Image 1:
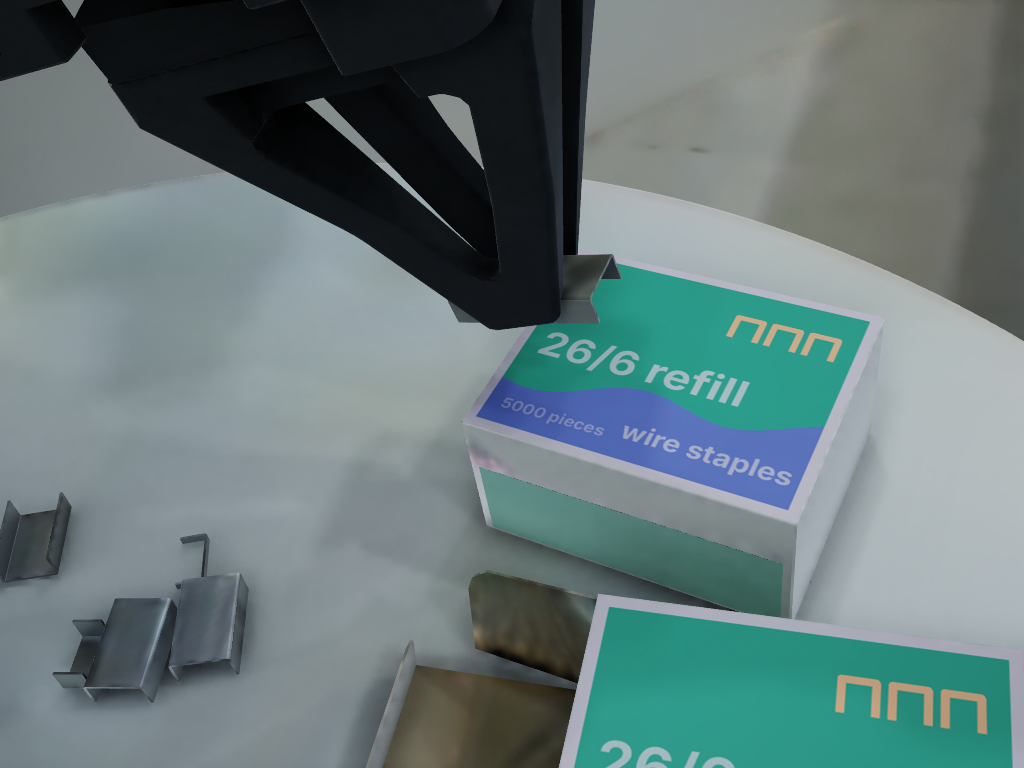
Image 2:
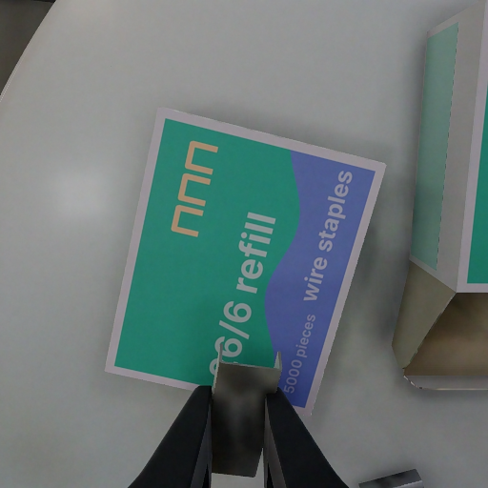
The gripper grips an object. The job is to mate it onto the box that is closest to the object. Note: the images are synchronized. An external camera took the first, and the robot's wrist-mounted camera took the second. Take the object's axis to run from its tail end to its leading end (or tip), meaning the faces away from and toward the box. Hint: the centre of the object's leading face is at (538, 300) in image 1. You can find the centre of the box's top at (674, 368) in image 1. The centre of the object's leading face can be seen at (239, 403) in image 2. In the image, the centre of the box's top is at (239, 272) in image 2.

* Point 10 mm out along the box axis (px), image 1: (672, 331)
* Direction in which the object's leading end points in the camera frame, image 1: [0.35, 0.69, 0.63]
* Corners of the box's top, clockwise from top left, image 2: (156, 104), (388, 163), (311, 418), (102, 373)
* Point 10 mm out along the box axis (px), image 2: (239, 284)
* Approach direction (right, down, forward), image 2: [-0.01, -0.21, 0.98]
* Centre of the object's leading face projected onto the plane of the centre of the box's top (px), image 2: (239, 369)
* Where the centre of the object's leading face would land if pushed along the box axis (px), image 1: (548, 358)

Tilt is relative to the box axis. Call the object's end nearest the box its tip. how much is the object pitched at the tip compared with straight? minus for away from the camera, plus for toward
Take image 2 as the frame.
+14°

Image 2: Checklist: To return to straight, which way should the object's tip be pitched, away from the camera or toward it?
The tip should be pitched 14° away from the camera.

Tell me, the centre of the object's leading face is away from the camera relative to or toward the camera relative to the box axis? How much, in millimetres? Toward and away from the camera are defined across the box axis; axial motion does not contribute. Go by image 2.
Away, 24.9 mm

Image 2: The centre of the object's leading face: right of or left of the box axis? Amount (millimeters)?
Left, 0.2 mm

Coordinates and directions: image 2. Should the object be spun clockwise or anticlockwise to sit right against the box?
clockwise

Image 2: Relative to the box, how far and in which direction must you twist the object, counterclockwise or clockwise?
Twist it 5° clockwise.

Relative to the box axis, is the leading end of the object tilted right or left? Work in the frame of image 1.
Right

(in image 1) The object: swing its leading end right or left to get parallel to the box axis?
Left

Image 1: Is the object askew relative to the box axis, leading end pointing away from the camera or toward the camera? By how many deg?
Toward, 4°
